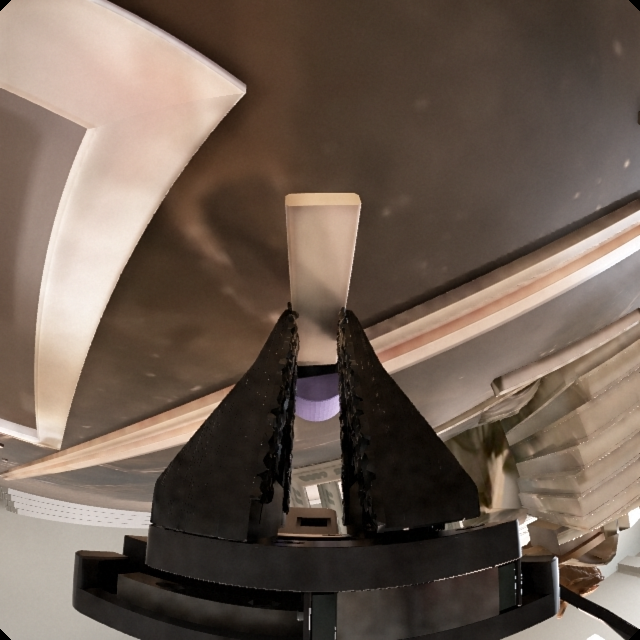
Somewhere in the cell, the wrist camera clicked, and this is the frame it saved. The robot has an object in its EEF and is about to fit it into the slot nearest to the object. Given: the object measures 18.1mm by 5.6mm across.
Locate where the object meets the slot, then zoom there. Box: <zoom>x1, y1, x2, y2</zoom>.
<zoom>230, 260, 380, 410</zoom>
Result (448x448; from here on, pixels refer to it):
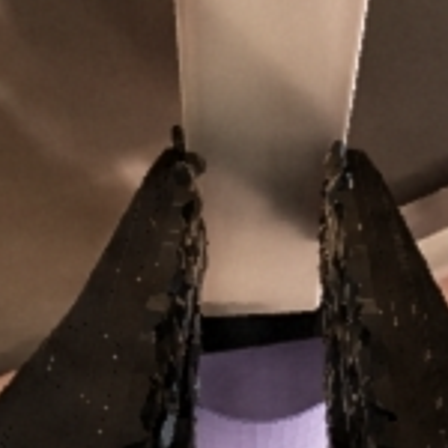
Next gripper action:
Turn the object 5.7° counterclockwise, as seen from its rear end. Then slide it straight in.
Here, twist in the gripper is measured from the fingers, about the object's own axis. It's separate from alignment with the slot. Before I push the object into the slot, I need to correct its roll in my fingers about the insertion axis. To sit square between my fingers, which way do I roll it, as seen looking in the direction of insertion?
Clockwise
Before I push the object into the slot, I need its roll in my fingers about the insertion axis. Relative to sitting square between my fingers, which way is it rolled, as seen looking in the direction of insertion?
Counterclockwise
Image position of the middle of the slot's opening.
(259, 322)
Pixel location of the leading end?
(258, 296)
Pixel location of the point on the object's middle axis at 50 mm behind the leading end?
(267, 69)
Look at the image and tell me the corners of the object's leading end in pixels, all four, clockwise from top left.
(196, 283), (316, 276), (320, 309), (198, 316)
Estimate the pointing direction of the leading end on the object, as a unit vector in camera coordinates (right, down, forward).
[-0.03, 0.58, 0.82]
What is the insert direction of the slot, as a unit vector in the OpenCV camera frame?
[-0.03, 0.58, 0.81]
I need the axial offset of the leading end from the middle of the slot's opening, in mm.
8.0 mm
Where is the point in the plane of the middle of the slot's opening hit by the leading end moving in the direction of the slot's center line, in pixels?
(257, 320)
